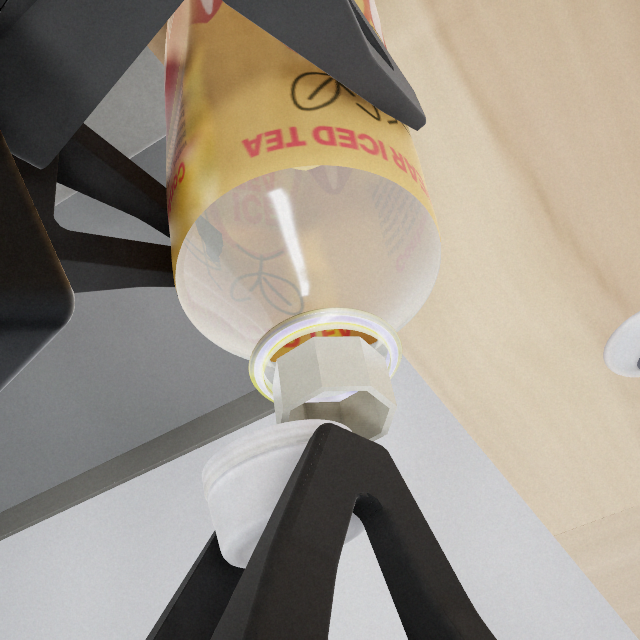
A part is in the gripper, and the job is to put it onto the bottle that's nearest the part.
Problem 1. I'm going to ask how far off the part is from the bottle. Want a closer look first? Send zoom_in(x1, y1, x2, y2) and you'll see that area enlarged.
zoom_in(110, 250, 460, 600)
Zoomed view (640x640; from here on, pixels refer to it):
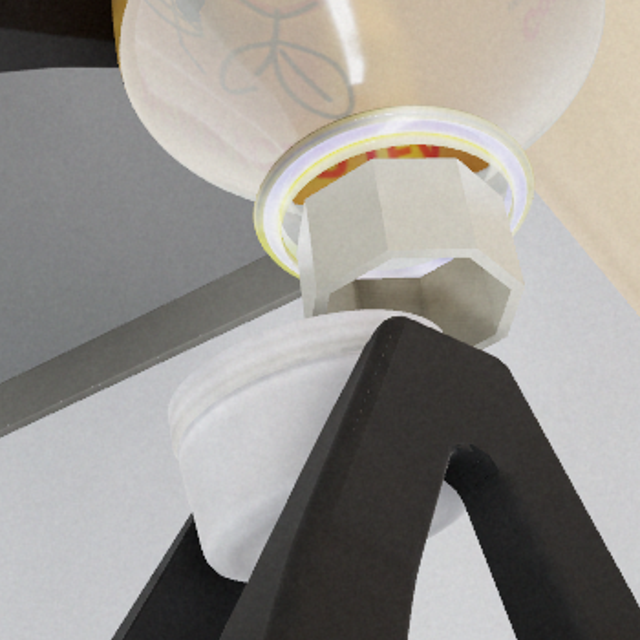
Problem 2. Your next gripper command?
Swing the part's rear end 7° left and 9° to the near side, pivoting on its leading end. Shift the part 12.1 mm right. Then push it straight on.
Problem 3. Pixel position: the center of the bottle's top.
(415, 314)
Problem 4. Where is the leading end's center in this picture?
(310, 383)
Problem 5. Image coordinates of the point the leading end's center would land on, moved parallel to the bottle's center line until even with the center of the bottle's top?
(304, 337)
